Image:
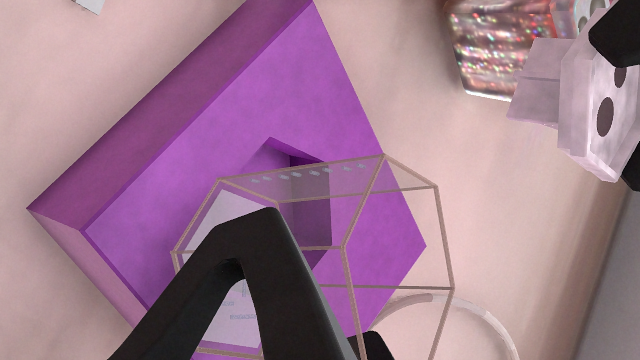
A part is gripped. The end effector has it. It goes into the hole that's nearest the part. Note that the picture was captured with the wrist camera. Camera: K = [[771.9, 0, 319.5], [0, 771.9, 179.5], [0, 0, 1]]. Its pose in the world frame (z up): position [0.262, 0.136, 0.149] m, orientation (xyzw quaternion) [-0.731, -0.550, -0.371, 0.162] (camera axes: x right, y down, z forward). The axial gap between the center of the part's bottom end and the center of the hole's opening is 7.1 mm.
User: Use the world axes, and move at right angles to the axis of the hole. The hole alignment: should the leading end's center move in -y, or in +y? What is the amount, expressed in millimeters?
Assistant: +y, 19.5 mm
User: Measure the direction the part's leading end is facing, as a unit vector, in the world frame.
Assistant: [0.16, -0.23, -0.96]
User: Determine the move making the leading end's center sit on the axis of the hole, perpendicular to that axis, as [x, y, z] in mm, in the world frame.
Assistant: [-1.6, 19.5, 0.0]
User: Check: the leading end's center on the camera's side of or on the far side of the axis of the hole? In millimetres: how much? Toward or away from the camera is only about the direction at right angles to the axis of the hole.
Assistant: camera's side, 14.5 mm
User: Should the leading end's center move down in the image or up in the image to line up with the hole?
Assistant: up
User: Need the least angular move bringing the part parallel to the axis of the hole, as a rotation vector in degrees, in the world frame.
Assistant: [14, 9, 0]
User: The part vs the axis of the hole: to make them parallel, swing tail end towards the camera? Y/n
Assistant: yes
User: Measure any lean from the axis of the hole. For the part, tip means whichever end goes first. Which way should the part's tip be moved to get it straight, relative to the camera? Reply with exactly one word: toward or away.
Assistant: away
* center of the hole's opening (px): (276, 225)
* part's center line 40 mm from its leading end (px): (390, 271)
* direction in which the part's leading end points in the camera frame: [-0.83, 0.06, 0.55]
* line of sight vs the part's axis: 50 degrees
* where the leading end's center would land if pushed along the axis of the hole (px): (217, 263)
